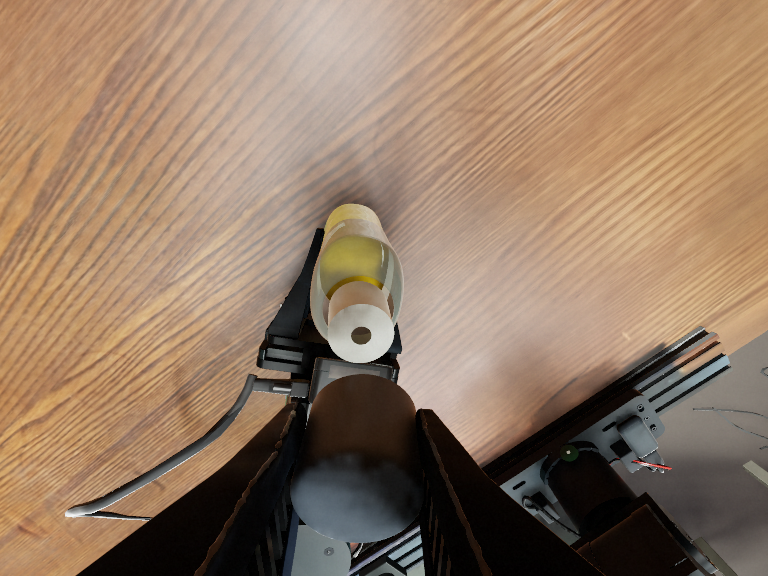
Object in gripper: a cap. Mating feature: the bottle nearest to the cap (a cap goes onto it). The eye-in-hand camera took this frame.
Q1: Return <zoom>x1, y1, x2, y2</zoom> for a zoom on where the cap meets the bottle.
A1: <zoom>130, 226, 480, 576</zoom>
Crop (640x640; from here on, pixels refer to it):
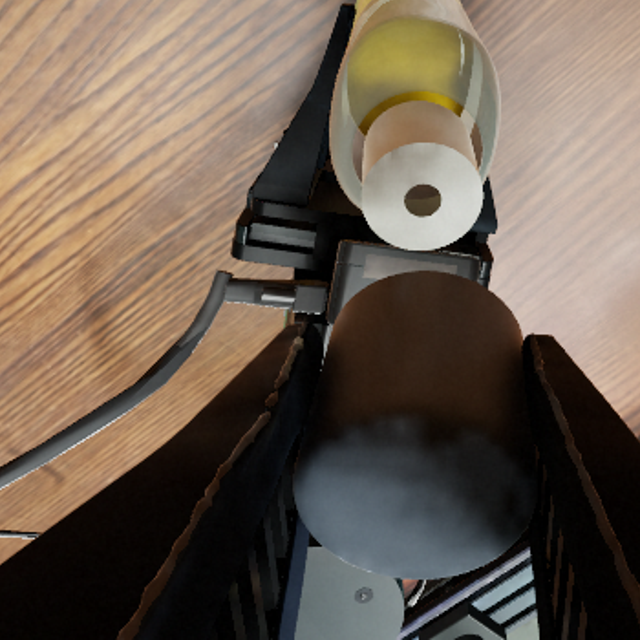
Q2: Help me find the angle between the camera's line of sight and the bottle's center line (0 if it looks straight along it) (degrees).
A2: 29 deg
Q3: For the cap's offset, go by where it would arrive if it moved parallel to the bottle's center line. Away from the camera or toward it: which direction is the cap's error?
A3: Away from the camera.
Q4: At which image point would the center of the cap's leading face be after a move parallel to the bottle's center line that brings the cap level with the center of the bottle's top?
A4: (418, 237)
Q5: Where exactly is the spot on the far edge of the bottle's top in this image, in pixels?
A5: (427, 253)
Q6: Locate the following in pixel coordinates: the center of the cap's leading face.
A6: (427, 352)
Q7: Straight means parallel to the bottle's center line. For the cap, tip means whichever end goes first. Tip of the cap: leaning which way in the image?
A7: Right
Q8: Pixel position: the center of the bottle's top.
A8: (422, 200)
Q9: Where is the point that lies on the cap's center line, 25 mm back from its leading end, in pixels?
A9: (415, 494)
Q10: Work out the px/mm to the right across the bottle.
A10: 4.7
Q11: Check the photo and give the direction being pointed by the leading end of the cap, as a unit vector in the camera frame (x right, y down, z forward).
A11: [0.00, -0.36, 0.93]
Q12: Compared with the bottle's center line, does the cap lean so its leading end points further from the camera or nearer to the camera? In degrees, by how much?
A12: Further, 1 deg
